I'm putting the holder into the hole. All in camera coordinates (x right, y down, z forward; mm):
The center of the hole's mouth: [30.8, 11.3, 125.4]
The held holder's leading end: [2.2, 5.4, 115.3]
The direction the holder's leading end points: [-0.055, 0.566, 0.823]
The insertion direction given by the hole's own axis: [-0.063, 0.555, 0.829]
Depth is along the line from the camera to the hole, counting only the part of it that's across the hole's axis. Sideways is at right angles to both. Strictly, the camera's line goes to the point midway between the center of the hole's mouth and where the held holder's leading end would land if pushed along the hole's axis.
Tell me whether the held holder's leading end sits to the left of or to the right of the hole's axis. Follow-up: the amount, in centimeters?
2.70 cm left

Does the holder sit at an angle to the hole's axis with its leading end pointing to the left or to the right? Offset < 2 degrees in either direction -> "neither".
neither

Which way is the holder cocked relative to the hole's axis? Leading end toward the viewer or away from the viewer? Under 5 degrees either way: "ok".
ok

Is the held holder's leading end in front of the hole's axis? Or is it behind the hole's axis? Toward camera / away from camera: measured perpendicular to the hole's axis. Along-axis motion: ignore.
in front
